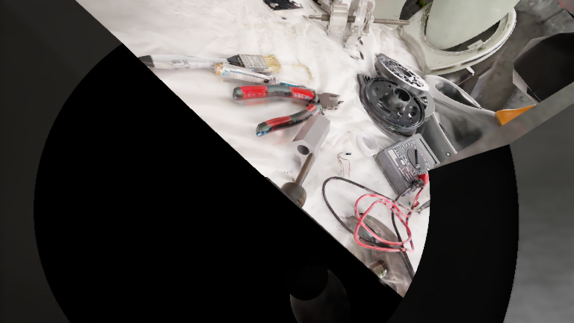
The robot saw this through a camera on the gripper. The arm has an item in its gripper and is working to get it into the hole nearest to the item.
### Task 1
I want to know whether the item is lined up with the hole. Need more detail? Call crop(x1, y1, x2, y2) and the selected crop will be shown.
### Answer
crop(270, 100, 370, 200)
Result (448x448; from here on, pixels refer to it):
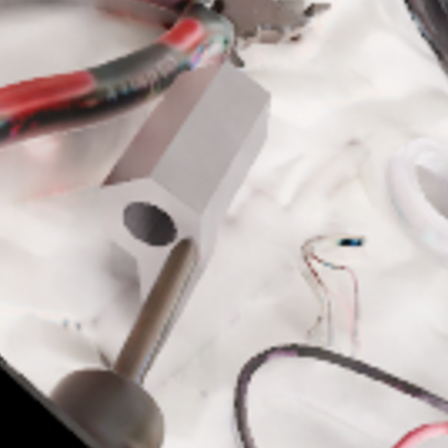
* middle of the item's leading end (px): (192, 239)
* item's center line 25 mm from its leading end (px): (154, 313)
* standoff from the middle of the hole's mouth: 2 mm
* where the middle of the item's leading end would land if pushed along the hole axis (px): (195, 234)
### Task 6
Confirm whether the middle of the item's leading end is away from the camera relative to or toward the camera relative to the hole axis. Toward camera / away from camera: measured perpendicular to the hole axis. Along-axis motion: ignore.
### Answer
toward
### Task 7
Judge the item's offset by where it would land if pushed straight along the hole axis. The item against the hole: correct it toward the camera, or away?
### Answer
away
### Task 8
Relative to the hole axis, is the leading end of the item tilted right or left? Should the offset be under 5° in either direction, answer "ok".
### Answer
ok
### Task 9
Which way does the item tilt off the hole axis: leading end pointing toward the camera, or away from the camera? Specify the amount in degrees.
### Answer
9° away
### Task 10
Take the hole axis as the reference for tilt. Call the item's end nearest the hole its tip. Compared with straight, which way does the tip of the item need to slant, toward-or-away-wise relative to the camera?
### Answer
Toward the camera
